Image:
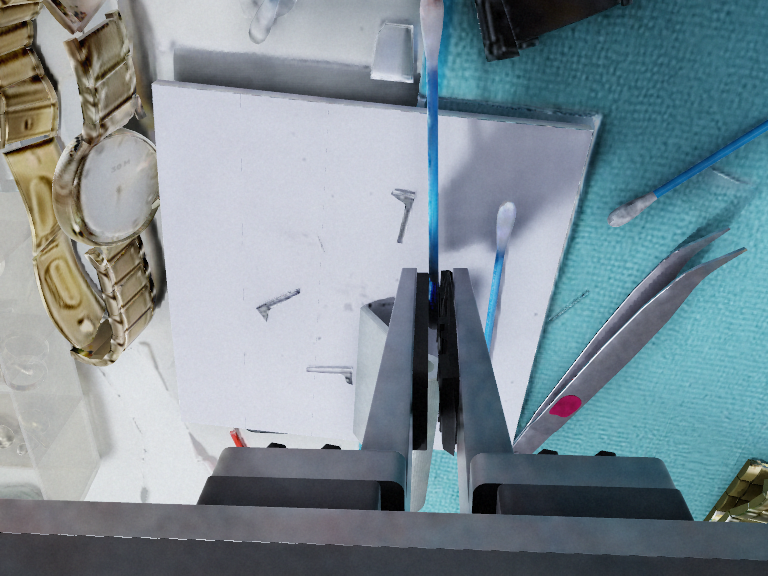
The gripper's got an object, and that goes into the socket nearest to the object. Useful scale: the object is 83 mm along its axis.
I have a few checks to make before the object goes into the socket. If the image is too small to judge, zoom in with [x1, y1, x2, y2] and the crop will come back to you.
[320, 220, 530, 430]
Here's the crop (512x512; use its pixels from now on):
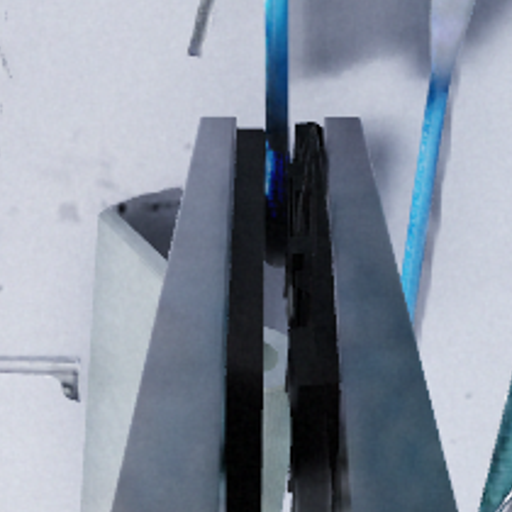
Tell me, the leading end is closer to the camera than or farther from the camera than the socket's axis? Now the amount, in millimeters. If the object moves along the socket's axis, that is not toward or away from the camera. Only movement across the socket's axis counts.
1.7 mm farther
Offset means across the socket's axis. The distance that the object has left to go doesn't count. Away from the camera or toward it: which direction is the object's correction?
Toward the camera.
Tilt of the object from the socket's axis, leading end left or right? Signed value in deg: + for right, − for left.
6
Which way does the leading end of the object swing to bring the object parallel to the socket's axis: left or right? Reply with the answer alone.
left
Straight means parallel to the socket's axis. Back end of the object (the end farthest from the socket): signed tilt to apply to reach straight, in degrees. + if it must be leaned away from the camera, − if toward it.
-2°
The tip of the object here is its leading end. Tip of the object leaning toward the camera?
Yes
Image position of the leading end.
(278, 264)
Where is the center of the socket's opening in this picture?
(250, 355)
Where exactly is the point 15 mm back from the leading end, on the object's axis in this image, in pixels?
(278, 142)
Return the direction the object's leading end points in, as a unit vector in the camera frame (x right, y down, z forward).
[0.04, 0.88, 0.47]
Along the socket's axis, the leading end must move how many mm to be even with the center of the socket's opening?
11.4 mm
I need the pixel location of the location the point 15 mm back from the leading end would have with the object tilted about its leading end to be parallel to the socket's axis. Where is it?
(294, 146)
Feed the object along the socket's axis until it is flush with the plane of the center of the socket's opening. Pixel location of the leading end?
(267, 348)
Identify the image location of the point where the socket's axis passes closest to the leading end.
(261, 271)
